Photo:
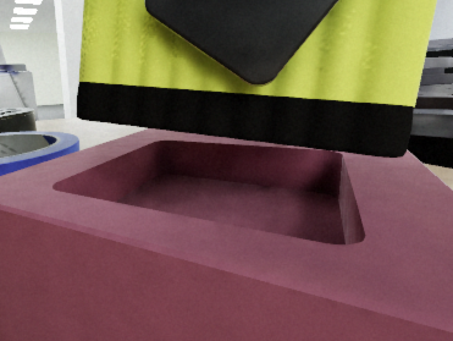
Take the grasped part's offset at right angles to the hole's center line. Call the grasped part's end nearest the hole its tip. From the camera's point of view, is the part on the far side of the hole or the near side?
The near side

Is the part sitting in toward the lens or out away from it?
in

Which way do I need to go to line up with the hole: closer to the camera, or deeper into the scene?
Deeper into the scene.

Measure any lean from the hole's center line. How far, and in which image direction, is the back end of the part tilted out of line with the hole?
6.5° to the right

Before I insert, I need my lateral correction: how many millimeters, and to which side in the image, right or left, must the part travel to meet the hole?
3 mm, left

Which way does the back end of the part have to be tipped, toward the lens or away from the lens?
Toward the lens

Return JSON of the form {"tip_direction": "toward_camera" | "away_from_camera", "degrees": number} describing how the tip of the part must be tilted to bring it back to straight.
{"tip_direction": "away_from_camera", "degrees": 5.4}
